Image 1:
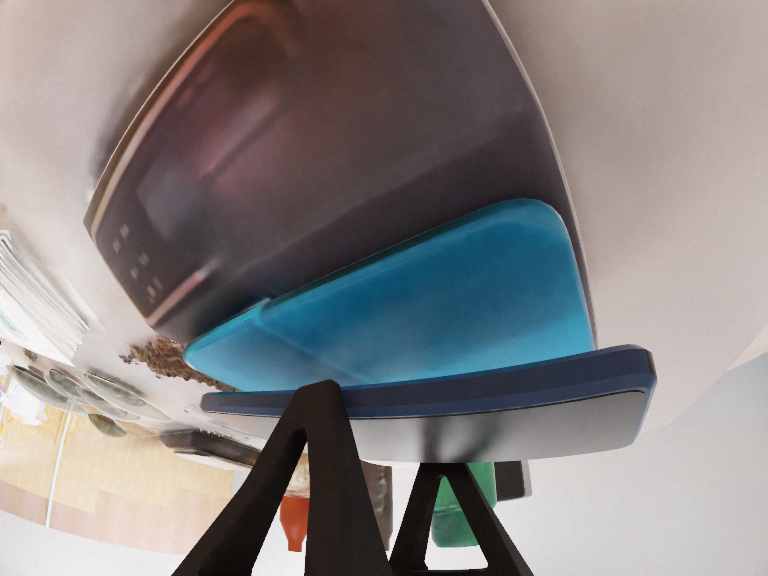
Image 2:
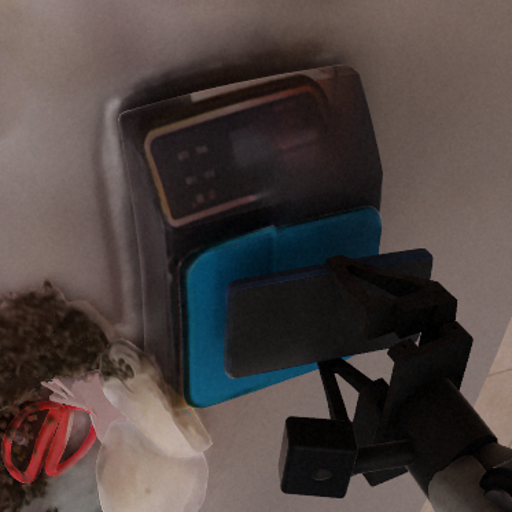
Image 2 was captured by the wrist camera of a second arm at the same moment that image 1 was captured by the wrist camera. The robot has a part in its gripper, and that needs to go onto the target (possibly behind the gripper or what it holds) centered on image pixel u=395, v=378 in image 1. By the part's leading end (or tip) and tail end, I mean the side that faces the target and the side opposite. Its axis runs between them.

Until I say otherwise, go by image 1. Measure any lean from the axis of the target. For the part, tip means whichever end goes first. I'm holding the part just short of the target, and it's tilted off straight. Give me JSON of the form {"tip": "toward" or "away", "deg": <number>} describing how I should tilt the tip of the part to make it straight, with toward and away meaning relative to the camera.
{"tip": "away", "deg": 2}

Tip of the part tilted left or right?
Right

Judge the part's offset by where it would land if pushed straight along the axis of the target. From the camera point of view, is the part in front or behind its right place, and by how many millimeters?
In front, 27.5 mm

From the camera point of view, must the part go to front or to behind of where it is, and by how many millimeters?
To behind, 27.5 mm

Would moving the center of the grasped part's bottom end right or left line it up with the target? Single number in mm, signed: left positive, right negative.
-0.8

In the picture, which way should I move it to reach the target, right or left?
right

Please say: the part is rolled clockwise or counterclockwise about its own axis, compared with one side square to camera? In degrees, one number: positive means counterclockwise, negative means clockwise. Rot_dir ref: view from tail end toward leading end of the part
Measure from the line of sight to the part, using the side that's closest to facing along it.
35
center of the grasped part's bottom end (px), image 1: (394, 422)
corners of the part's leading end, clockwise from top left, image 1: (199, 390), (651, 333), (634, 422), (310, 439)
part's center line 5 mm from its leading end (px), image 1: (392, 435)
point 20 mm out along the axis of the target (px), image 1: (396, 418)
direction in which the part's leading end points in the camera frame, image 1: [0.14, -0.80, 0.58]
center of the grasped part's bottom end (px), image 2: (328, 308)
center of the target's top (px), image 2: (286, 312)
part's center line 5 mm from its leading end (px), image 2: (332, 313)
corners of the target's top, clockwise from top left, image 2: (183, 261), (386, 202), (361, 355), (183, 417)
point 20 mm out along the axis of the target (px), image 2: (302, 331)
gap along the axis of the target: 29.2 mm
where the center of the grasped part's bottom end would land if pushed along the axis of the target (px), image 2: (304, 281)
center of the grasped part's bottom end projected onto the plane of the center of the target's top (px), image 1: (393, 351)

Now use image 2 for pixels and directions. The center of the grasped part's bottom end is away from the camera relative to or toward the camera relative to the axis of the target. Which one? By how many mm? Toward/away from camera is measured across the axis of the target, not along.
9.3 mm toward

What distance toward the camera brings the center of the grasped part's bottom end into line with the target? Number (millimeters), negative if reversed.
-9.3
